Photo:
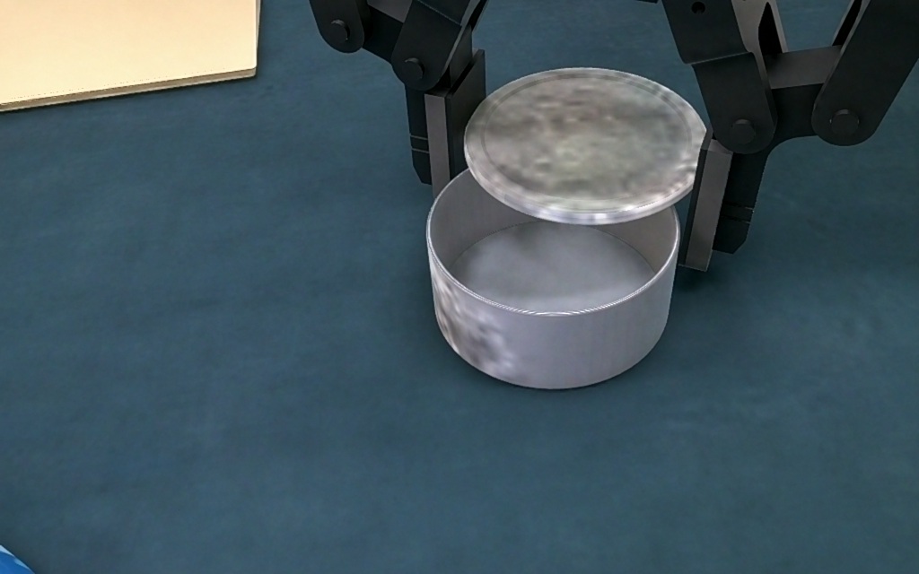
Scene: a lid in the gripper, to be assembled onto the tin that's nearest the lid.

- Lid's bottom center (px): (584, 144)
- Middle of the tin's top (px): (551, 222)
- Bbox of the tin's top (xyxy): [427, 146, 679, 313]
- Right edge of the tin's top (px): (681, 225)
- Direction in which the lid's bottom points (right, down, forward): [0.05, 0.69, 0.72]
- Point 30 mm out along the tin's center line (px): (553, 111)
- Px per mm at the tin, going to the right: 4.4
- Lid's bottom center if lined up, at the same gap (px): (551, 211)

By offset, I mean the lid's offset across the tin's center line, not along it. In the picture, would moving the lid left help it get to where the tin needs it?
Yes

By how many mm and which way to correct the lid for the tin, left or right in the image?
7 mm left

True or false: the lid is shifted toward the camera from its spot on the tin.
False

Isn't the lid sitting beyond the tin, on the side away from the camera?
Yes

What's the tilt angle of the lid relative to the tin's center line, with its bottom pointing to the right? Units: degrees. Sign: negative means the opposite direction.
-0.9

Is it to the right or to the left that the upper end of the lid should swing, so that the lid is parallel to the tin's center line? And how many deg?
0.9 degrees left

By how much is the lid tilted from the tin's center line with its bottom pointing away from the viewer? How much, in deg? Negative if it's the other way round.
0.5
